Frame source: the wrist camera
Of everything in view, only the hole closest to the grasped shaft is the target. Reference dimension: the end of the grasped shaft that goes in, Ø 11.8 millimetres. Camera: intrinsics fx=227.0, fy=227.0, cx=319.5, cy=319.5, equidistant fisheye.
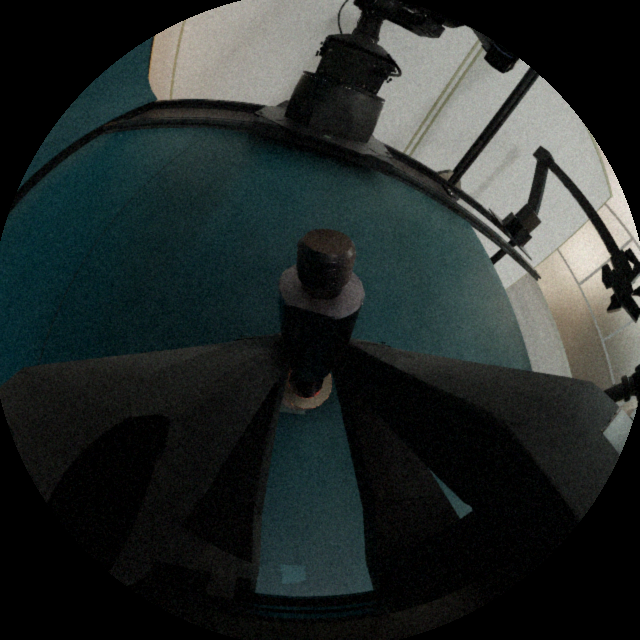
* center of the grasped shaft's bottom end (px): (308, 383)
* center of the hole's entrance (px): (305, 380)
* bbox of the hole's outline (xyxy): [288, 364, 322, 397]
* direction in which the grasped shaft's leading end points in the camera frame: [-0.10, 0.63, 0.77]
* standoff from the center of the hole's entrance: 4.5 mm
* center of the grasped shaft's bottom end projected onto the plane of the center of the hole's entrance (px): (305, 385)

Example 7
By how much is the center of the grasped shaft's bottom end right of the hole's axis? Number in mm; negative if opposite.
0.0

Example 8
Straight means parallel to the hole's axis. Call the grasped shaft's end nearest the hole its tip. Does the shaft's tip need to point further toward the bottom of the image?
No

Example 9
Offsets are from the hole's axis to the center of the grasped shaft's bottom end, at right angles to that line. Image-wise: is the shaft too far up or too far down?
Too far down

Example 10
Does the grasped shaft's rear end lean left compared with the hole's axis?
yes

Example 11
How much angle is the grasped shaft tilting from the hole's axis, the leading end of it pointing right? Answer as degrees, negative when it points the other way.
13
